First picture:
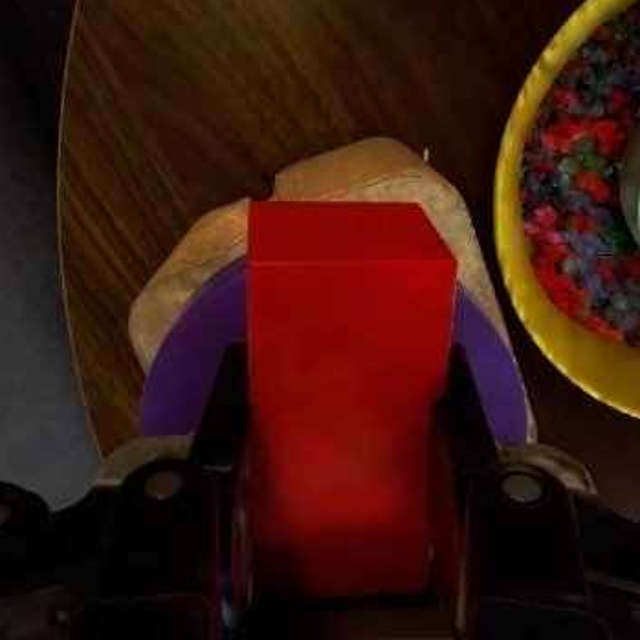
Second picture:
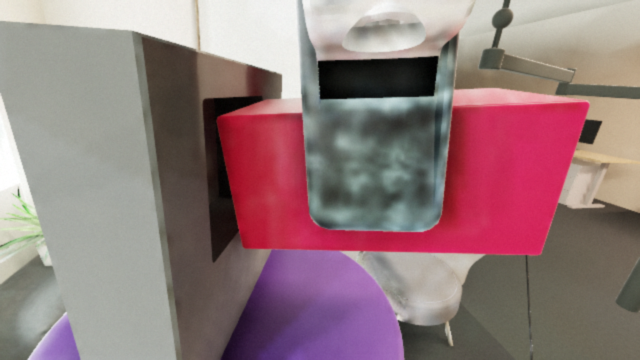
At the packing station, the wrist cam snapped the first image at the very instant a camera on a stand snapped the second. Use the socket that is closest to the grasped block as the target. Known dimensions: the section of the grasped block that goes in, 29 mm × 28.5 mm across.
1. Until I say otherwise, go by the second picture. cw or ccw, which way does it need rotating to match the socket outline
cw
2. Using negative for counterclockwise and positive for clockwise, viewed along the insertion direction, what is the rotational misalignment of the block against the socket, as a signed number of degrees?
-4°
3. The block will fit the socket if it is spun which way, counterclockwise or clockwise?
clockwise
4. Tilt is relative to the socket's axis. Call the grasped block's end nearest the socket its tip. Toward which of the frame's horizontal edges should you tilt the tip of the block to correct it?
Toward the top edge
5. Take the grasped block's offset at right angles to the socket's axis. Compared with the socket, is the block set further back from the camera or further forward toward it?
Further back
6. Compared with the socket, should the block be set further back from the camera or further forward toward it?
Further forward
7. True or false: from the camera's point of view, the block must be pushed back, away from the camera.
False
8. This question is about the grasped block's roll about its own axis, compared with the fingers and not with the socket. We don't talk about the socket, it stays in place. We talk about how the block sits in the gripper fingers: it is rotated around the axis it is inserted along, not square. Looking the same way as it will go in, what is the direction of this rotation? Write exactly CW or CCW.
CCW
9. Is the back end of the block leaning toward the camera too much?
Yes
